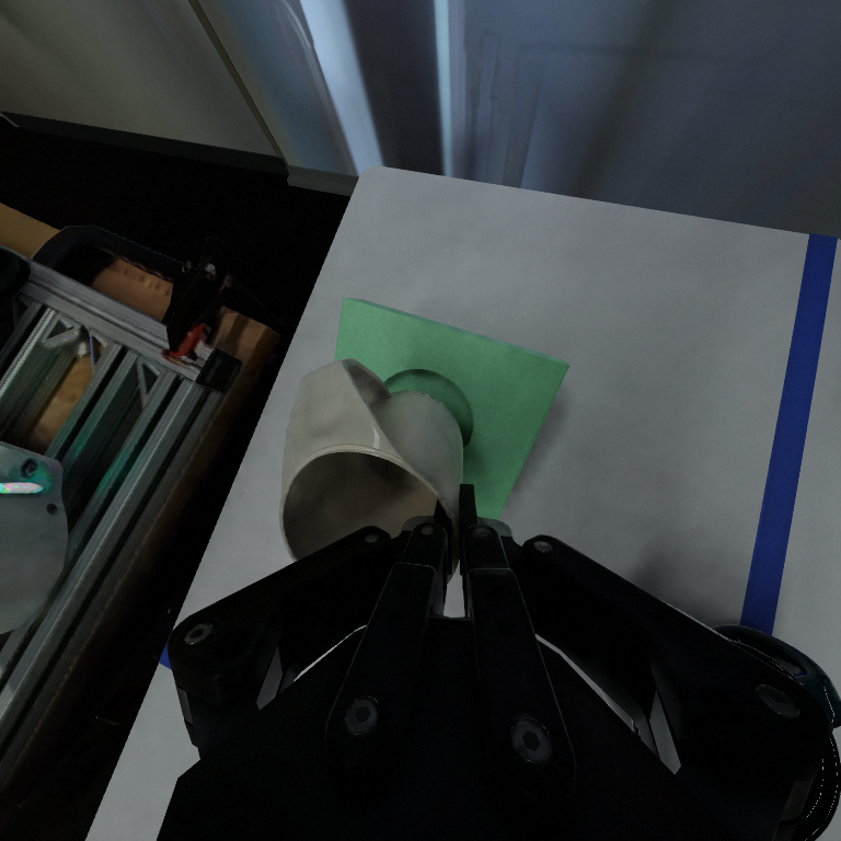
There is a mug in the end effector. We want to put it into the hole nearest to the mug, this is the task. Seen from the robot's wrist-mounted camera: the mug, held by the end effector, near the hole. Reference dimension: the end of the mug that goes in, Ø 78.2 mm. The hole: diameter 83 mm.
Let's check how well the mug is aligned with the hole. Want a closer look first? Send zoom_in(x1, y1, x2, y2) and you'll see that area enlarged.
zoom_in(270, 360, 500, 590)
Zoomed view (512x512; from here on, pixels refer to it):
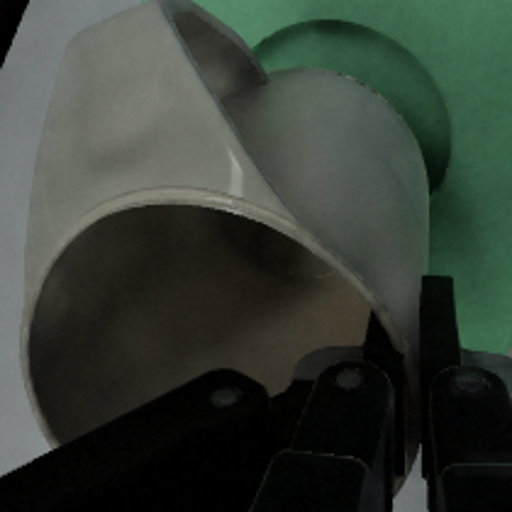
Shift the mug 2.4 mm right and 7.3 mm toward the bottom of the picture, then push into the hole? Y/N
No. That move goes the wrong way. Tilt the mug's tail end 6.0 deg left, pivoting on its leading end. Move the mug 2.4 mm right and 7.3 mm toward the top of the picture. Then guide it straight in.
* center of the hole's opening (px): x=332, y=136
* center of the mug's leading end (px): x=308, y=178
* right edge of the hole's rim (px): x=451, y=147
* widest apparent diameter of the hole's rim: 236 px
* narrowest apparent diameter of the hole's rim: 212 px
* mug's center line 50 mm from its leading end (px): x=272, y=254
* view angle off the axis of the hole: 25.1 deg
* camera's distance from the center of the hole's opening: 23.6 cm
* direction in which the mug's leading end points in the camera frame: [0.15, -0.33, 0.93]
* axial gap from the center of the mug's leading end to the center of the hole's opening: 21.3 mm
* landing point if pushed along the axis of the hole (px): x=326, y=155
